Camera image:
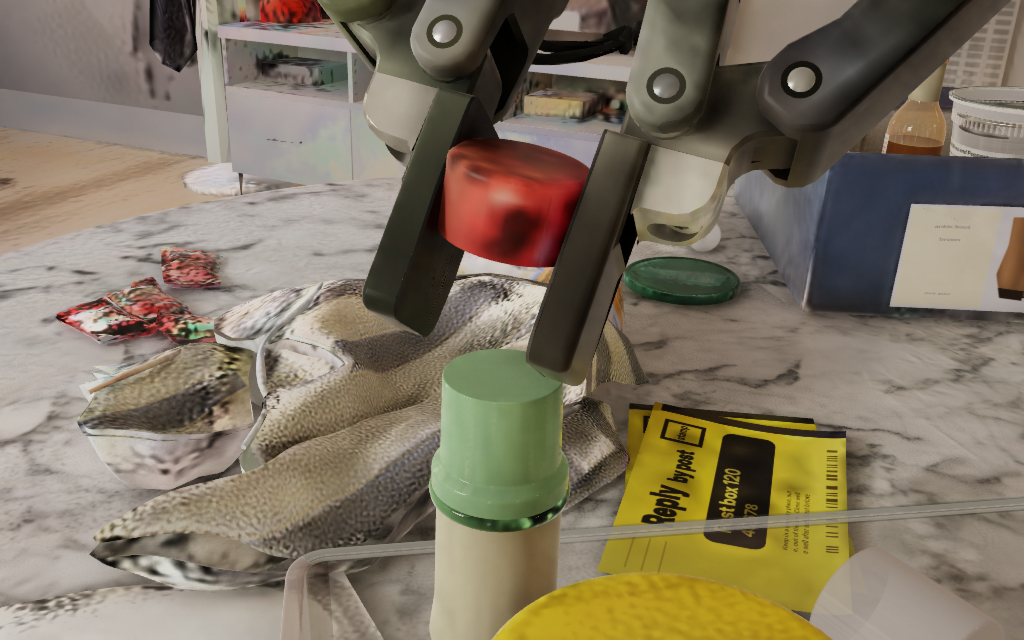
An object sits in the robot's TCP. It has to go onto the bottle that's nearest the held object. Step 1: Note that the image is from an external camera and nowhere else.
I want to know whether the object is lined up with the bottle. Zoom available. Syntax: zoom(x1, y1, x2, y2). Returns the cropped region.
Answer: zoom(300, 60, 750, 510)
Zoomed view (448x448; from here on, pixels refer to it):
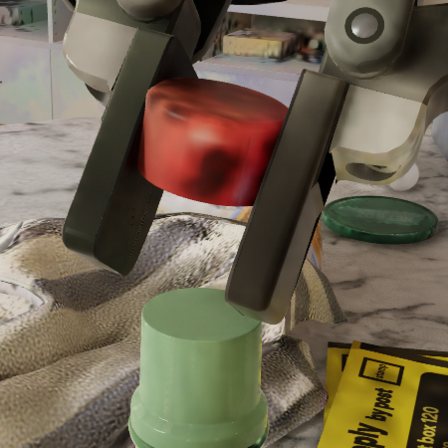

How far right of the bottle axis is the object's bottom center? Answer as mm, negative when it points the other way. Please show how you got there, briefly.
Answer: Bottom at (208, 176), bottle at (202, 312)
Gap along the axis ≈ 26.8 mm
Pushed straight on, it lands at (203, 322)
Its miss has a component of 1.9 px right
Scale that way ≈ 5.66 px/mm
Offset = 1.9 / 5.66 = 0.3 mm
Answer: 0.3

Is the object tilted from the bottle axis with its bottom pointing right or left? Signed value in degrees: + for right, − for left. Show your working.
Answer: Bottom at (208, 176)
10 mm back along its center line: (220, 119)
If it were straight, that would be at (210, 117)
The difference has a component of 10.5 px right
At about 6.29 px/mm, that's 10.5 / 6.29 = 1.7 mm
Its top leans asin(1.7 / 10) = 10° that way, so its bottom points left
Answer: -10

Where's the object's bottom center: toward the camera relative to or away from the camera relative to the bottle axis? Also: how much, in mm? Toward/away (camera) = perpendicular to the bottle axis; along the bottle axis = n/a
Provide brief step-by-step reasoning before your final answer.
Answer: Bottom at (208, 176), bottle at (202, 312)
Gap along the axis ≈ 26.8 mm
Pushed straight on, it lands at (203, 322)
Its miss has a component of 10.3 px toward the camera
Scale that way ≈ 2.57 px/mm
Offset = 10.3 / 2.57 = 4.0 mm
Answer: 4.0 mm toward

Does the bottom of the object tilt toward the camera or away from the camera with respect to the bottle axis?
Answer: Away

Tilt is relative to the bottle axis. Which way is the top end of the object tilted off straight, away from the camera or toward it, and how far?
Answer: Toward the camera, 3 degrees

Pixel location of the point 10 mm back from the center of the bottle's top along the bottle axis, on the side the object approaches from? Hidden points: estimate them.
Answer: (203, 261)
